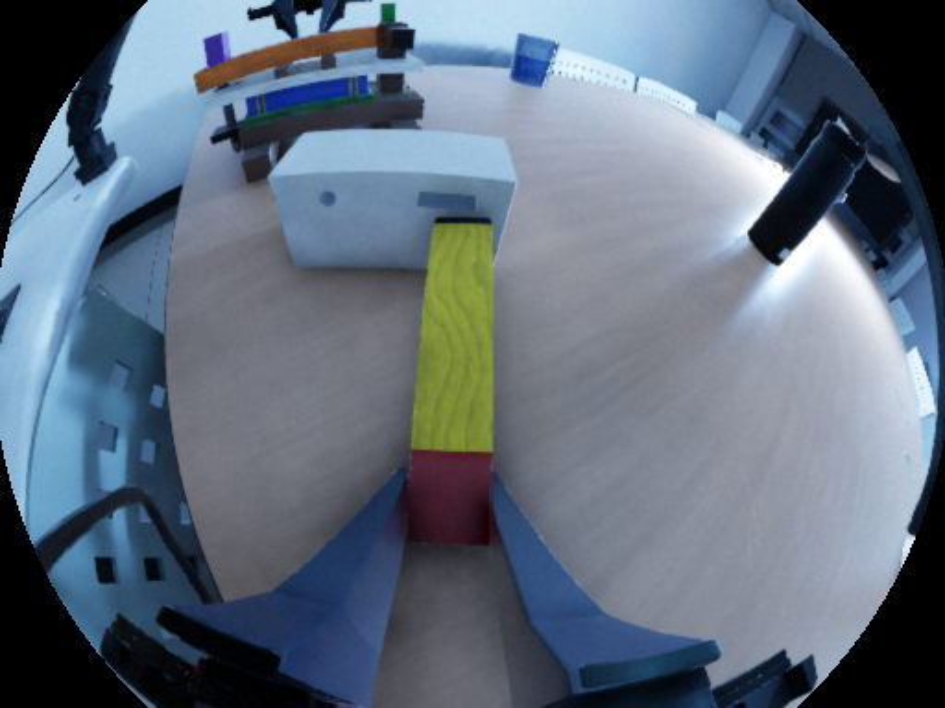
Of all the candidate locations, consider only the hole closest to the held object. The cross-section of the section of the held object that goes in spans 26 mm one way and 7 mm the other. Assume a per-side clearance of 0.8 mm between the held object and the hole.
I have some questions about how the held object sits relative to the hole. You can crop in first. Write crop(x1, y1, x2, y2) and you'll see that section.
crop(320, 90, 640, 410)
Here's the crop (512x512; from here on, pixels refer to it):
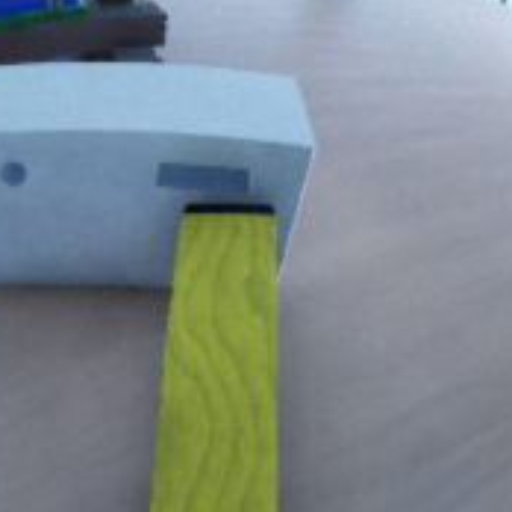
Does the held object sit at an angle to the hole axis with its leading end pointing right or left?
Right
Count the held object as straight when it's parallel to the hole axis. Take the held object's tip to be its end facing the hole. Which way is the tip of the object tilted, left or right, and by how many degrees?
Right, 4 degrees
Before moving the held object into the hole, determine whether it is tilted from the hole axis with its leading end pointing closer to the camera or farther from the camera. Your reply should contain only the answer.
Closer
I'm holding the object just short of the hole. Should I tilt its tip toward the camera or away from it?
Away from the camera.
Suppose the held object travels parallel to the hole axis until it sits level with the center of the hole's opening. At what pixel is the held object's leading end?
(229, 194)
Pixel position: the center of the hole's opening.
(204, 178)
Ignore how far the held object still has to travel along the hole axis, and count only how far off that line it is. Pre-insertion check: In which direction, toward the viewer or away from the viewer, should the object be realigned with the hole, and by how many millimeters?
Toward the viewer, 6 mm
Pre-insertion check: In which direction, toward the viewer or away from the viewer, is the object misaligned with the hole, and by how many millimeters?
Away from the viewer, 6 mm
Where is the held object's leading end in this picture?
(229, 204)
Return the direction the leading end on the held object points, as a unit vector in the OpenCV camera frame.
[0.03, -0.95, 0.33]
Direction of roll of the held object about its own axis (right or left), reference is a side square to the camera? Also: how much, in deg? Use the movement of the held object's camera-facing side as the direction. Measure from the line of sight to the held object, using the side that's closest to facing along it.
Left, 3 degrees
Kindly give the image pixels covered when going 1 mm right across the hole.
3.5
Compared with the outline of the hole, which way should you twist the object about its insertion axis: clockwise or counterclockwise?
Twist it clockwise.
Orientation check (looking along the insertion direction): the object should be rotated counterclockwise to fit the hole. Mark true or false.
False
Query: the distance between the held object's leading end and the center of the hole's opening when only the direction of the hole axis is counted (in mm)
5 mm
